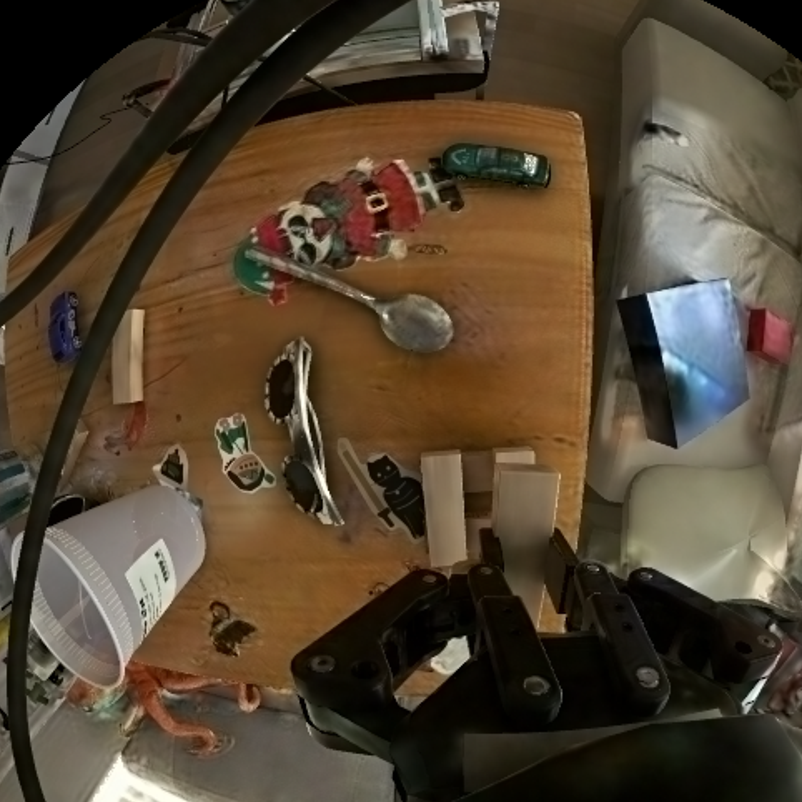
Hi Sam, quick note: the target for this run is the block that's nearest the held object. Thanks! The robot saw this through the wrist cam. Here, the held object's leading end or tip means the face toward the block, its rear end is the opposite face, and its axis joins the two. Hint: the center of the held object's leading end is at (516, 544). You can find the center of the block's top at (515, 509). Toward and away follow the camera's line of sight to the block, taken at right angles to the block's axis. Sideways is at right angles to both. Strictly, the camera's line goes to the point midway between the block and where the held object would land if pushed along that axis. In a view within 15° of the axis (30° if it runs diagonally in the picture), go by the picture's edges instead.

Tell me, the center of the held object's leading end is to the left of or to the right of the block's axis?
left

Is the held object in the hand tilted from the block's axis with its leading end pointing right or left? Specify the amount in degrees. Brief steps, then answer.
Leading end at (516, 544)
10 mm back along its center line: (519, 554)
If it were straight, that would be at (520, 554)
The difference has a component of 0.4 px left
At about 2.33 px/mm, that's 0.4 / 2.33 = 0.2 mm
Its rear end leans asin(0.2 / 10) = 1° that way, so its leading end points right
Final answer: 1° right

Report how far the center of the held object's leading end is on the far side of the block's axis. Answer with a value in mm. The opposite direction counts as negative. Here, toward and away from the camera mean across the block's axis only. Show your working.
Leading end at (516, 544), block at (515, 509)
Gap along the axis ≈ 74.1 mm
Pushed straight on, it lands at (495, 493)
Its miss has a component of 22.7 px to the near side
Scale that way ≈ 1.48 px/mm
Offset = 22.7 / 1.48 = 15.3 mm
Final answer: -15.3

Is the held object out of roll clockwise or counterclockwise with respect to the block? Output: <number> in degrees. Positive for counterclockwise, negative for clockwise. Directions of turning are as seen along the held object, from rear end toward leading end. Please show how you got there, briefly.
Across its leading end, its midline runs from (489, 543) to (542, 544)
Matched to the block, that would run from (489, 545) to (542, 542)
So it's rolled about 5° clockwise
Final answer: -5

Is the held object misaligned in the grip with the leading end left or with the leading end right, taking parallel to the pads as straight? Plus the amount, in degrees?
1° left
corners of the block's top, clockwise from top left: (494, 452), (535, 450), (533, 560), (497, 563)
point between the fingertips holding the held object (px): (517, 547)
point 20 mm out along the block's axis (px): (521, 521)
